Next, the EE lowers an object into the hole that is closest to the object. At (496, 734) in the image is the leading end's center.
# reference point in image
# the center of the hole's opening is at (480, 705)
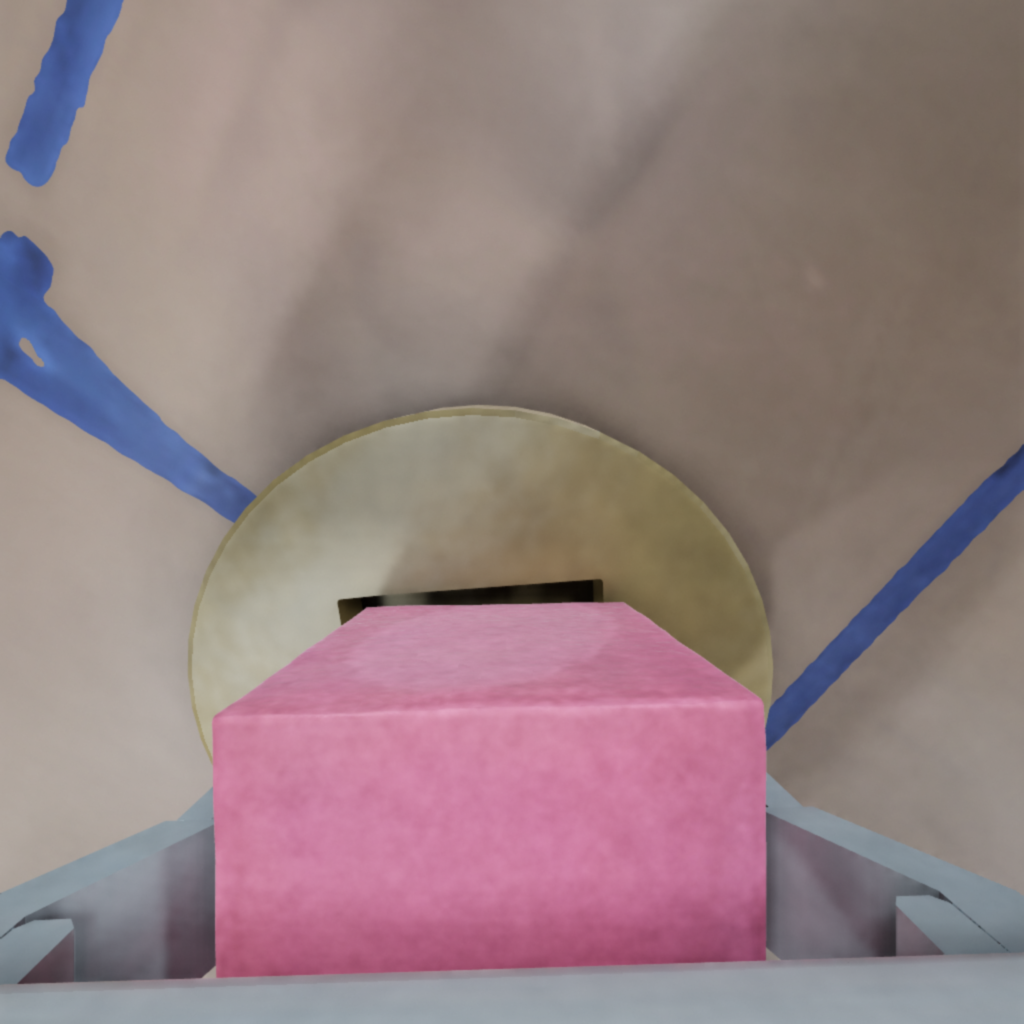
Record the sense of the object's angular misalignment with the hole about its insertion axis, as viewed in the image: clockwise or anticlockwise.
clockwise
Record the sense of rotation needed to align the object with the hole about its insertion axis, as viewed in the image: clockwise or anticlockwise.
anticlockwise
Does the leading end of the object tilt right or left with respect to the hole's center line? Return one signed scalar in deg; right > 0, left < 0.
0
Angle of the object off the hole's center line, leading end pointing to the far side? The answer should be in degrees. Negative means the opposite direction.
15
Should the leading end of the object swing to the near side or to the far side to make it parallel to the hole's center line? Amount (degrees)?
Near side, 15°
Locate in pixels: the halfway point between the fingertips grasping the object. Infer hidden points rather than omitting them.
(496, 797)
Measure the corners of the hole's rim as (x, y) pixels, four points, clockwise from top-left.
(334, 598), (602, 578), (610, 800), (374, 815)
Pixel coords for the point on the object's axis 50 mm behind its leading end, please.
(493, 923)
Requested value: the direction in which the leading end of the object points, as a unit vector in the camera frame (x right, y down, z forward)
[-0.02, 0.01, 1.00]
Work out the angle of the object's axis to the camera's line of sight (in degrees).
25°
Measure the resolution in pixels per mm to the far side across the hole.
3.5
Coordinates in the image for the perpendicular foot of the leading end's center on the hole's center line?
(478, 733)
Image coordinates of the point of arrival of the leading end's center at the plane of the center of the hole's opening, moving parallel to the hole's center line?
(498, 706)
